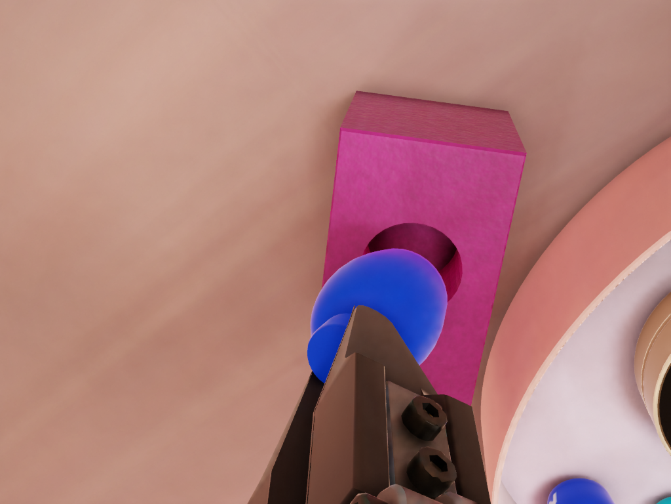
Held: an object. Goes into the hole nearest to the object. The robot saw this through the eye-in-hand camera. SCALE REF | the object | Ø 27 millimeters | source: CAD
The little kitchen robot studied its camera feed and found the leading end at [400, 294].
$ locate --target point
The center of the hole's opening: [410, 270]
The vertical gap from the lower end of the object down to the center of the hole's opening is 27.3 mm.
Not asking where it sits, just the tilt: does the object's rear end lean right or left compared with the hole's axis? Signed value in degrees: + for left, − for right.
15
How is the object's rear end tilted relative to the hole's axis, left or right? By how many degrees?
15 deg left
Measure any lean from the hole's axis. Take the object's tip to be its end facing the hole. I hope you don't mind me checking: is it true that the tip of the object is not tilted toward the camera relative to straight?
Yes
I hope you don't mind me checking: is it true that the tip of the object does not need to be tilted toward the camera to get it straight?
No
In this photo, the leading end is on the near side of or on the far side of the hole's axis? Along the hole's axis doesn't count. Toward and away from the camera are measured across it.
near side
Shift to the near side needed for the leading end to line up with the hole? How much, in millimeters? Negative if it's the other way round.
-5.9
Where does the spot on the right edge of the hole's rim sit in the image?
[462, 273]
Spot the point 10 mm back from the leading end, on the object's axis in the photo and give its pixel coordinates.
[387, 307]
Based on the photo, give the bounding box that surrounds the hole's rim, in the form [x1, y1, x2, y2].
[360, 222, 462, 315]
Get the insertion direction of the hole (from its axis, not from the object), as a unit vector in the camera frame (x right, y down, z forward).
[0.11, -0.39, 0.91]
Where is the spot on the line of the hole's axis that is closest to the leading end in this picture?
[408, 317]
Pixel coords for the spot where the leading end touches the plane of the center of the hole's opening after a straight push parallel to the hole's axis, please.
[403, 250]
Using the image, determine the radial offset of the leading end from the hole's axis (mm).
6.3
